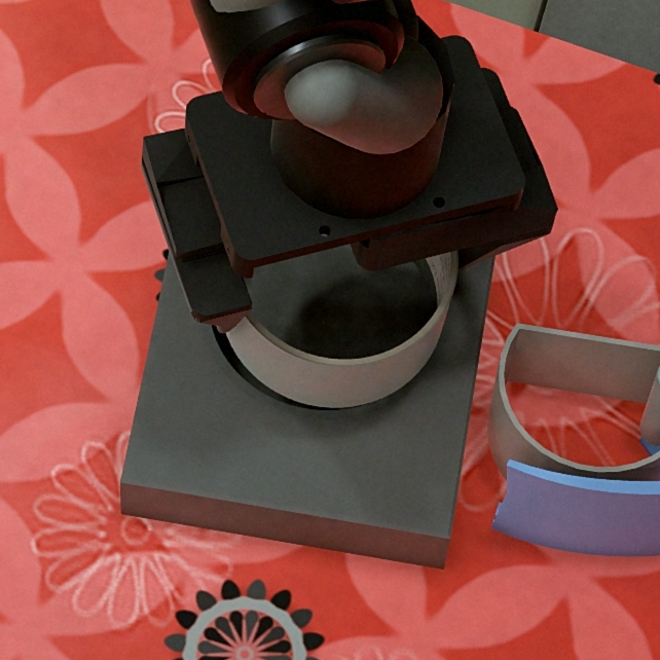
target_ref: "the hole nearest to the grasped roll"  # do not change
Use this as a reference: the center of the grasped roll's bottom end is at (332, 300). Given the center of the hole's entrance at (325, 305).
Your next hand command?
Swing the grasped roll's tail end 6° further from the camera, pivoting on its leading end. Shift the grasped roll 2.6 mm to the left and 6.0 mm further from the camera. Then guide it straight in.

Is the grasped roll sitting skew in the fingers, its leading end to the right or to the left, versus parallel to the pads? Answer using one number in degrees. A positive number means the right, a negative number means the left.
2

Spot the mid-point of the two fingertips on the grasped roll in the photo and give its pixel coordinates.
(332, 288)

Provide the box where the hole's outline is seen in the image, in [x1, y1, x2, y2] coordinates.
[209, 203, 440, 410]

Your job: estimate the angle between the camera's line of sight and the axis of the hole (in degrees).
27

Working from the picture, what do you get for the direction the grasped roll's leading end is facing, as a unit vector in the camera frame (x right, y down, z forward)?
[-0.06, 0.34, 0.94]

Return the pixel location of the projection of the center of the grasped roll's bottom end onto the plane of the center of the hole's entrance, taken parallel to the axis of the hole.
(330, 320)

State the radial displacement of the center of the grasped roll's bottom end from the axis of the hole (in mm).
6.5
